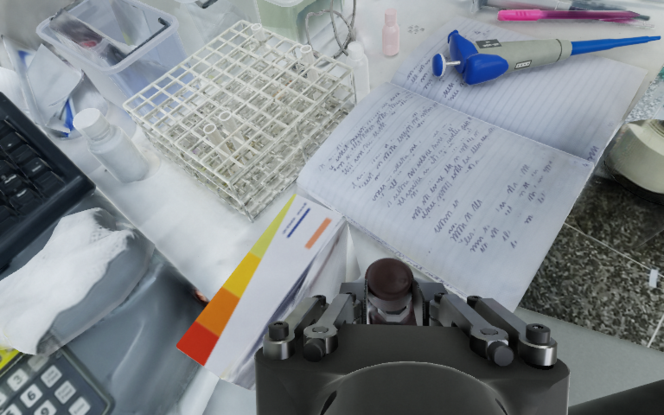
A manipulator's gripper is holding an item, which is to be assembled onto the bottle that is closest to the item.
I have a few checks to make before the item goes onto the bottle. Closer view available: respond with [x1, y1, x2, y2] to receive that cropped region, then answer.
[340, 260, 450, 370]
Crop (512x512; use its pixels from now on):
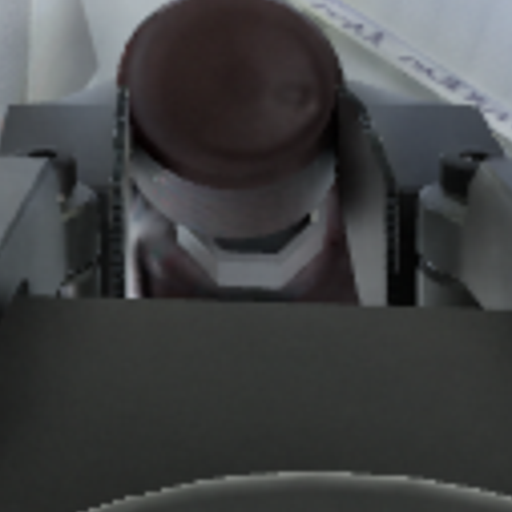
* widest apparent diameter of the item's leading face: 220 px
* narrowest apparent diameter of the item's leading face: 196 px
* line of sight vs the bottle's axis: 19 degrees
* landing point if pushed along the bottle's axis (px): [232, 222]
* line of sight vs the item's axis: 27 degrees
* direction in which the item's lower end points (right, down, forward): [0.10, 0.63, 0.77]

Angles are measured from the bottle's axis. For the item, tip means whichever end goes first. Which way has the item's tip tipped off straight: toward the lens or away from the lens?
Toward the lens, by 7°.

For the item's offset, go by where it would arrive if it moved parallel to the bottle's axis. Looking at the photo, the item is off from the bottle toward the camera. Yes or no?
Yes

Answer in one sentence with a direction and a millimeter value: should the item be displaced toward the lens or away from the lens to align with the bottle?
It should be displaced 5 mm away from the lens.
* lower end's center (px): [231, 138]
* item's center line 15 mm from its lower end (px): [232, 80]
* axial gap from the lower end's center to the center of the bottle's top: 0.033 m
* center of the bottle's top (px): [251, 189]

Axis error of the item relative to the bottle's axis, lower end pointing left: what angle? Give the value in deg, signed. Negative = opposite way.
1

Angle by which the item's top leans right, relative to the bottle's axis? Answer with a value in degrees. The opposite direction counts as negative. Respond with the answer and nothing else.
1
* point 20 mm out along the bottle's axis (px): [252, 139]
